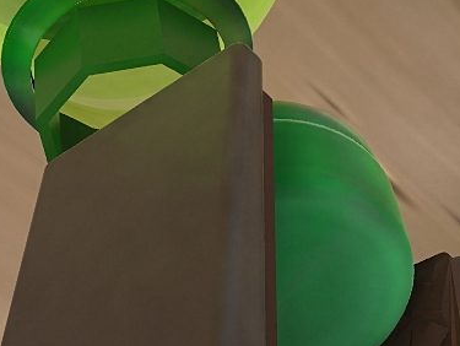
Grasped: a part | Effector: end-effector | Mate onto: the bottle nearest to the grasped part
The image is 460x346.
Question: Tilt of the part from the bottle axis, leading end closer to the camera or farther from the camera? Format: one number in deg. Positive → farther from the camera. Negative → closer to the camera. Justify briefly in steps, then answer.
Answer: Leading end at (255, 208)
10 mm back along its center line: (269, 267)
If it were straight, that would be at (270, 276)
The difference has a component of 7.6 px closer to the camera
At about 6.17 px/mm, that's 7.6 / 6.17 = 1.2 mm
Its tail end leans asin(1.2 / 10) = 7° that way, so its leading end points farther from the camera
So: 7
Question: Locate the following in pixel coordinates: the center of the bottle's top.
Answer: (138, 134)
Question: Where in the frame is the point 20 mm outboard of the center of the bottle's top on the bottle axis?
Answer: (154, 258)
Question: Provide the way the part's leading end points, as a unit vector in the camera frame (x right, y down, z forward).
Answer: [-0.12, -0.58, 0.80]
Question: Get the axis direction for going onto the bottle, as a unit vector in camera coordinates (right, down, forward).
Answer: [-0.14, -0.68, 0.72]
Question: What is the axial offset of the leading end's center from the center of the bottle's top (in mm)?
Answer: 14.6 mm
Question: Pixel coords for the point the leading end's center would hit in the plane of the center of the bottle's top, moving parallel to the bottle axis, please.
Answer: (236, 122)
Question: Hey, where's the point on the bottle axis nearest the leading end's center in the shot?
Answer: (149, 222)
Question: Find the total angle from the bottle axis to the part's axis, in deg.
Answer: 7°
